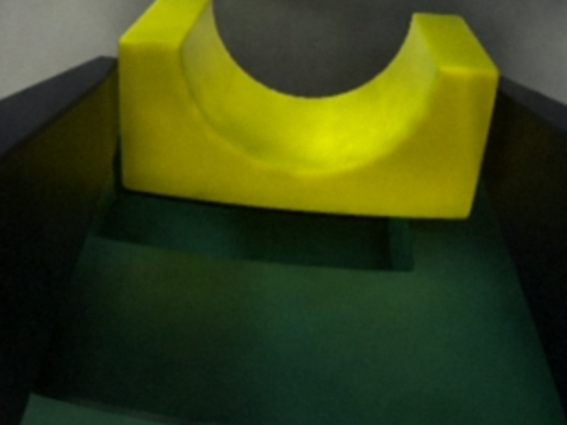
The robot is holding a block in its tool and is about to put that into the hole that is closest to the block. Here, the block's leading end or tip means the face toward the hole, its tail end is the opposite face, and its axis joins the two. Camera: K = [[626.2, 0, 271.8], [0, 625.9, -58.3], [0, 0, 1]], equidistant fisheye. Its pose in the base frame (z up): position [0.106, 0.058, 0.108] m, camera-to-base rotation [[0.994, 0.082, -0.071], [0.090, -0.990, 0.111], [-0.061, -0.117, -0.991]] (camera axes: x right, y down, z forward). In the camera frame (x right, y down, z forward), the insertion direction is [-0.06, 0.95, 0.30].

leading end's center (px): x=298, y=168
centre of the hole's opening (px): x=243, y=199
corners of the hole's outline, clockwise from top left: x=111, y=132, x=400, y=162, x=415, y=272, x=58, y=229
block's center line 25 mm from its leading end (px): x=309, y=45
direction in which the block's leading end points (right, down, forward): [-0.06, 0.98, 0.19]
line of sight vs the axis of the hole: 49 degrees
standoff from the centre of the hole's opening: 5.6 mm
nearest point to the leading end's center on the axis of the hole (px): x=244, y=177
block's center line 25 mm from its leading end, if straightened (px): x=309, y=52
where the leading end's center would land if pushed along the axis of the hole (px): x=296, y=190
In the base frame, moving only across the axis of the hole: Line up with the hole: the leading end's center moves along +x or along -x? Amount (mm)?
-x, 9.6 mm
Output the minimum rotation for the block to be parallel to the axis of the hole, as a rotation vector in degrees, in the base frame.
[7, 0, 0]
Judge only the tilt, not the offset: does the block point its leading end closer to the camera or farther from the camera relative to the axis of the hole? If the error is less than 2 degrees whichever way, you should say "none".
closer
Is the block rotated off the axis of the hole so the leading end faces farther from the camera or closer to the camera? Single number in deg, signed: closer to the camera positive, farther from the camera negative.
7
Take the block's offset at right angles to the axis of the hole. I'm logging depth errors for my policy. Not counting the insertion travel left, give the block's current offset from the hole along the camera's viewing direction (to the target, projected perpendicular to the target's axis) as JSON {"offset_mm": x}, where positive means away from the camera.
{"offset_mm": 3.8}
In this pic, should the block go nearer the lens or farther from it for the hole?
Nearer
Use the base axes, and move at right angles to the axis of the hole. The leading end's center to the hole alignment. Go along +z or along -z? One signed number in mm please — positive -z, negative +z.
-3.9
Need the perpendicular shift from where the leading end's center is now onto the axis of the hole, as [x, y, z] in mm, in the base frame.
[-9.6, -1.7, 3.9]
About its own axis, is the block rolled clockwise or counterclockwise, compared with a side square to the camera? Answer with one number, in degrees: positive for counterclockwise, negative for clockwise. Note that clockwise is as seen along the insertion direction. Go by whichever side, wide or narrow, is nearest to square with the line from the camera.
0
